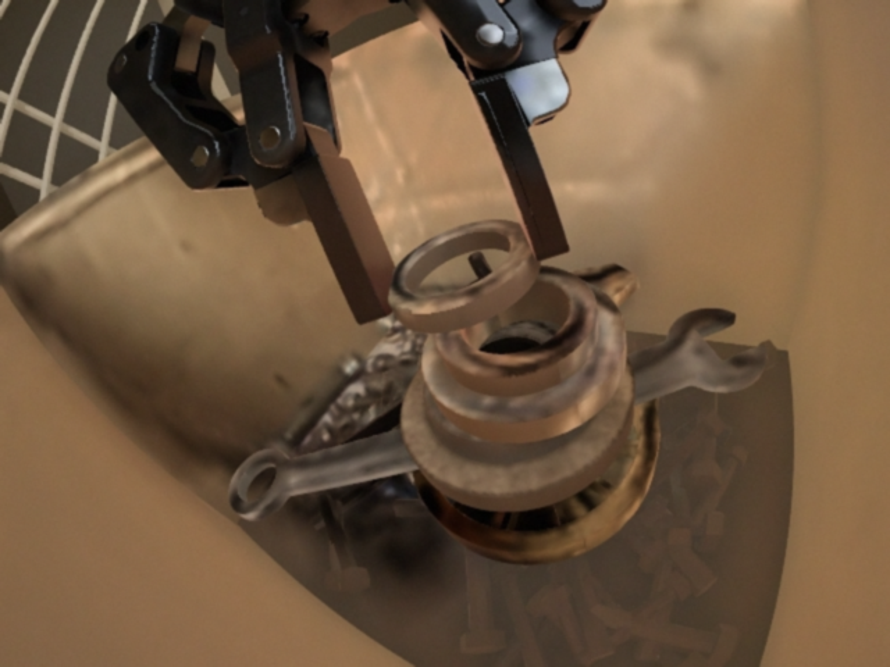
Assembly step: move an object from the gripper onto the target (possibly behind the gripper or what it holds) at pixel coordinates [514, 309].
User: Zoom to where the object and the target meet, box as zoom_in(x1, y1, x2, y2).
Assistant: zoom_in(270, 110, 650, 490)
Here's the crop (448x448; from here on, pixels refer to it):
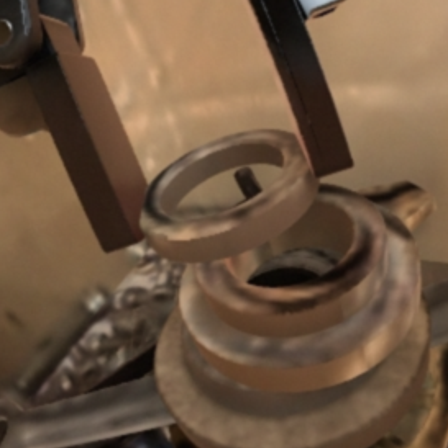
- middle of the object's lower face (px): (230, 199)
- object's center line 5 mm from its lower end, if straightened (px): (222, 178)
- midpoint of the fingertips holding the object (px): (229, 204)

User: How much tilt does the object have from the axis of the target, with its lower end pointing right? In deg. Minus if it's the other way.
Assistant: 4

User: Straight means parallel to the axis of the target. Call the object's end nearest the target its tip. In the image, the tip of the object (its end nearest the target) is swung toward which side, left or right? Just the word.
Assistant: right
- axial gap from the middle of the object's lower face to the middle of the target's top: 3.2 mm
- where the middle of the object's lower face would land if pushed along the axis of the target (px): (234, 212)
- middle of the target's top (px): (288, 234)

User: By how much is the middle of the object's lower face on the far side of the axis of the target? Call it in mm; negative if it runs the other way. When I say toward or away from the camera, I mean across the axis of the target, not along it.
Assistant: 12.6

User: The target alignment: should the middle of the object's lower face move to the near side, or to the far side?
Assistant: near side
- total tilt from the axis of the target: 4 degrees
